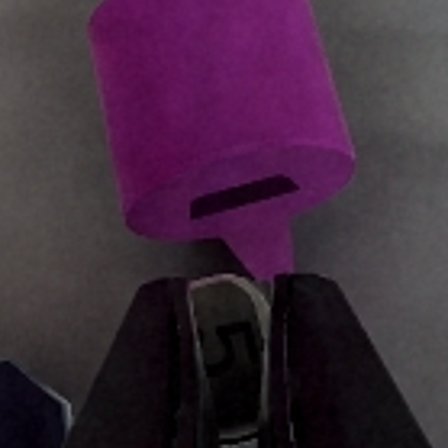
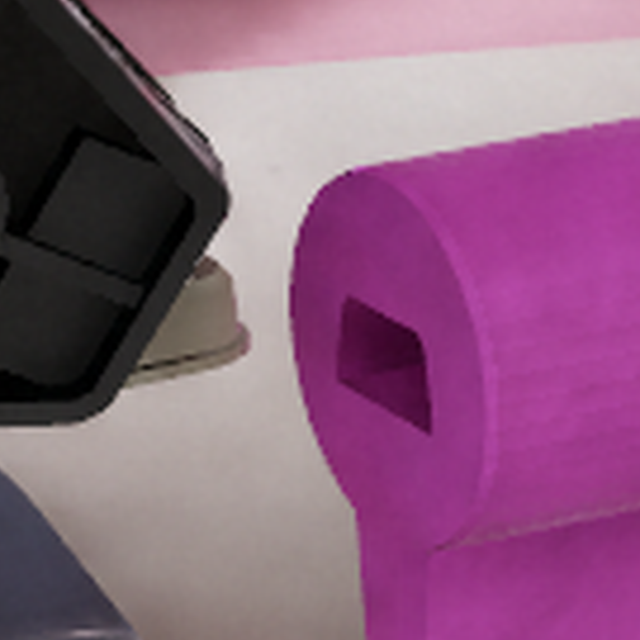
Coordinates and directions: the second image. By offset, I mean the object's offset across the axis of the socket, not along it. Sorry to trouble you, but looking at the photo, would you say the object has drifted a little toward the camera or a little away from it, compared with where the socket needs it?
away

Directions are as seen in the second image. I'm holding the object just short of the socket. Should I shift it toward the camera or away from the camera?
I should shift it toward the camera.

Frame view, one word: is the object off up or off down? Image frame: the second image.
up
